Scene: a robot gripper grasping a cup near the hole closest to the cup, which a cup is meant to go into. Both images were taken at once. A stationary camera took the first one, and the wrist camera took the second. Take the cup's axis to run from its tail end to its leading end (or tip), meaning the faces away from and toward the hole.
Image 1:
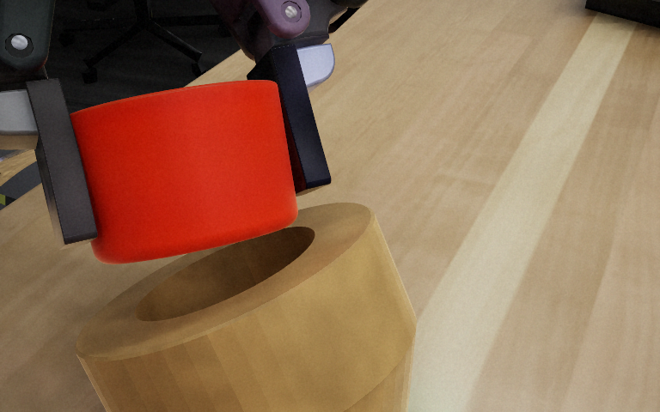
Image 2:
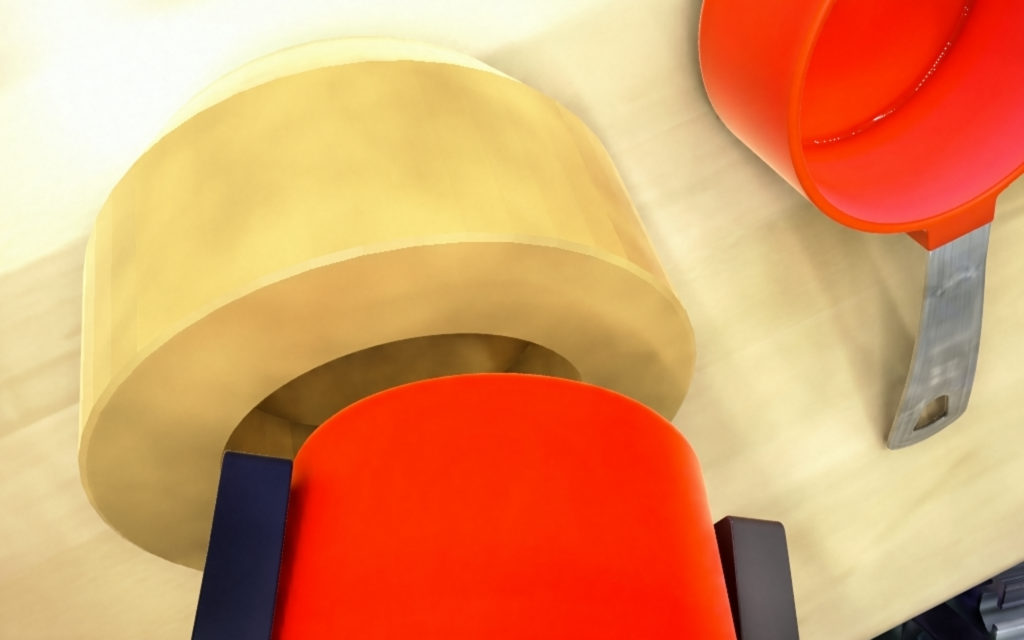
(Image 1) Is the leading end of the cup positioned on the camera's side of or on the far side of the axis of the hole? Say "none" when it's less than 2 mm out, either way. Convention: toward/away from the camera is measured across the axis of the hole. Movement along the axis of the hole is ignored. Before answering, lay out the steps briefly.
Image 1: leading end at [200, 242], hole at [225, 270]
Image 2: leading end at [496, 475], hole at [412, 448]
Let g be the gap along the axis, d the offset away from image 1's camera, and s the offset to the right in image 1
s ≈ -2.7 mm
In image 1 it looks 8.8 mm out along the axis: 0.97 g + 0.24 d = 8.8
In image 2 it looks 9.6 mm across the axis (right is positive): -0.52 d - 0.85 s = 9.6
Solving: g = 12.5 mm, d = -14.0 mm
Answer: camera's side

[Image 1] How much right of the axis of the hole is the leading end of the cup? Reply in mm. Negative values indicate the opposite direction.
-2.7

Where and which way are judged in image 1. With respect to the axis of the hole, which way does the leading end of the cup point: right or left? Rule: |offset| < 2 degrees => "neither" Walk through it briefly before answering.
Leading end at [200, 242]
30 mm back along its center line: [175, 124]
If it were straight, that would be at [149, 131]
The difference has a component of 27.8 px right
At about 4.17 px/mm, that's 27.8 / 4.17 = 6.7 mm
Its tail end leans asin(6.7 / 30) = 13° that way, so its leading end points left
Answer: left

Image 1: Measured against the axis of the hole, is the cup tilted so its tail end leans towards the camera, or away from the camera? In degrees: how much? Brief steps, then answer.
If it were straight, the cup would be seen about 79° from end-on
It's seen about 85° from end-on
Its tail end leans 85 - 79 = 6° away from the camera, so its leading end points towards the camera
Answer: 6 degrees away
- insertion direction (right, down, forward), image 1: [0.38, 0.90, 0.22]
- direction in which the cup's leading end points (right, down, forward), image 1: [0.19, 0.98, 0.07]
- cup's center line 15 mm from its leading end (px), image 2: [496, 589]
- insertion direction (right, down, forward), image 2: [-0.26, -0.77, 0.58]
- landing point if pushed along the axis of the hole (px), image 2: [473, 394]
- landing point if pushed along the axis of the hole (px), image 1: [221, 286]

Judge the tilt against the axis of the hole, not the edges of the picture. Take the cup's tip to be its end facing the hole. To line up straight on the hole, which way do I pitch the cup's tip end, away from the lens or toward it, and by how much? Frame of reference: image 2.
Toward the lens, 2°

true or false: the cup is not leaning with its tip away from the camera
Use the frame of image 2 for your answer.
false
